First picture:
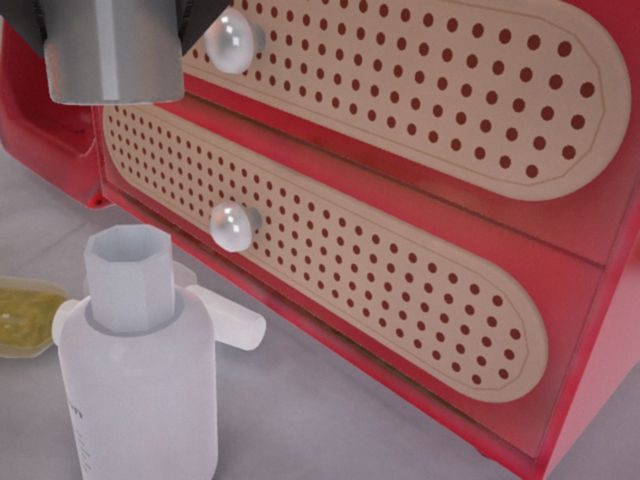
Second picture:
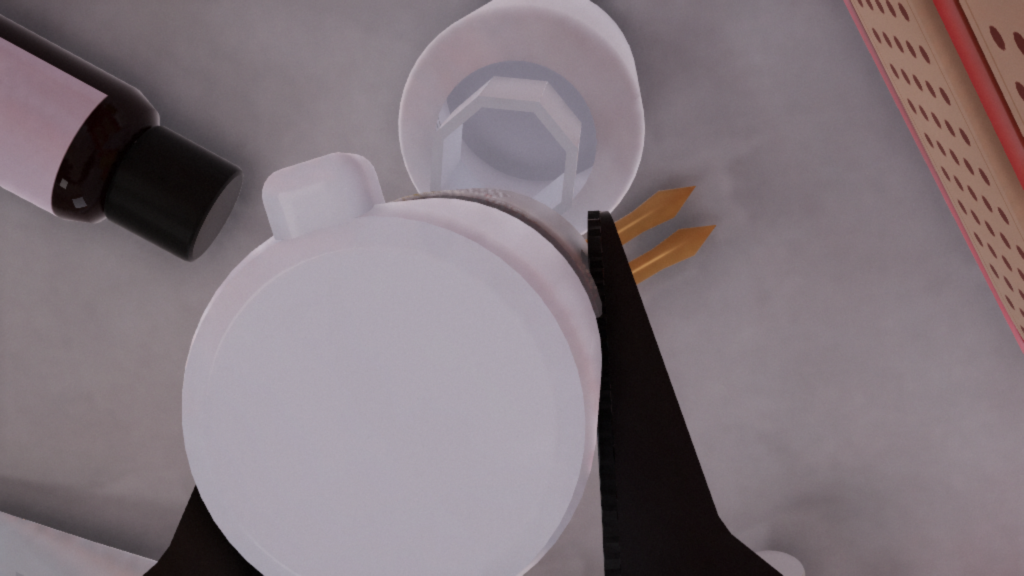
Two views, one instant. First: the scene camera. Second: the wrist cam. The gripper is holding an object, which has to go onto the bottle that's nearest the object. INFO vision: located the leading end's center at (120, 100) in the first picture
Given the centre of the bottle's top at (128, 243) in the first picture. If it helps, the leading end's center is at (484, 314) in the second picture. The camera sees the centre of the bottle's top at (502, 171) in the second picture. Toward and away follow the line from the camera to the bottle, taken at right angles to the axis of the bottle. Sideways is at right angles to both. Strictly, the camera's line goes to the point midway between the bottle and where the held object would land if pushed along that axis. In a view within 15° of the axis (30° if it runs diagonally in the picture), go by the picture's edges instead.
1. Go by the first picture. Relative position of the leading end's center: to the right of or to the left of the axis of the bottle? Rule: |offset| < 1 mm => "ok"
Right
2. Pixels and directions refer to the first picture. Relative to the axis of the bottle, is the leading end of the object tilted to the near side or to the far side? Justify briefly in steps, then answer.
If it were straight, the object would be seen about 73° from end-on
It's seen about 86° from end-on
Its back end leans 86 - 73 = 13° to the far side, so its leading end points to the near side
Answer: Near side
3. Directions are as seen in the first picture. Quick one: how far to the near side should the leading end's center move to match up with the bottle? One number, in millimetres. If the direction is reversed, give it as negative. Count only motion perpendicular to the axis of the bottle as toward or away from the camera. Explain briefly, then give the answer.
The first picture: leading end at (120, 100), bottle at (128, 243)
The second picture: leading end at (484, 314), bottle at (502, 171)
Let g be the gap along the axis, d the offset away from the first picture's camera, and s the offset to the right in the first picture
s ≈ 1.3 mm
In the first picture it looks 28.2 mm out along the axis: 0.87 g + 0.5 d = 28.2
In the second picture it looks 13.6 mm out along the axis: 0.24 g - 0.86 d - 0.45 s = 13.6
Solving: g = 36.1 mm, d = -6.4 mm
Answer: -6.4
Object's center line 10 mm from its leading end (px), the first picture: (114, 47)
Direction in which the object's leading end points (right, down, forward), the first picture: [0.00, 0.95, 0.30]
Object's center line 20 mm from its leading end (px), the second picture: (451, 348)
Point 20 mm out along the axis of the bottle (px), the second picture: (485, 210)
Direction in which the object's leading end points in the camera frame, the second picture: [0.10, -0.11, 0.99]
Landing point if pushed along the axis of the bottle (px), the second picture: (516, 217)
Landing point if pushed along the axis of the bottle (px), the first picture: (136, 257)
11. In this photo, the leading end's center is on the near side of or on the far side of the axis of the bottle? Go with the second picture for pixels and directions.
Far side
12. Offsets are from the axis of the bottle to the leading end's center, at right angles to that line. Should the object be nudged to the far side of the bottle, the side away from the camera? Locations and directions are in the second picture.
No
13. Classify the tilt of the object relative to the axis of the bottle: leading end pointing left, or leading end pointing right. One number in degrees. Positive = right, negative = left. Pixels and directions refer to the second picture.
5
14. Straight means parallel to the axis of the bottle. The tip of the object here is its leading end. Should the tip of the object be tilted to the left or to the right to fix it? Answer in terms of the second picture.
The tip should be tilted to the left.
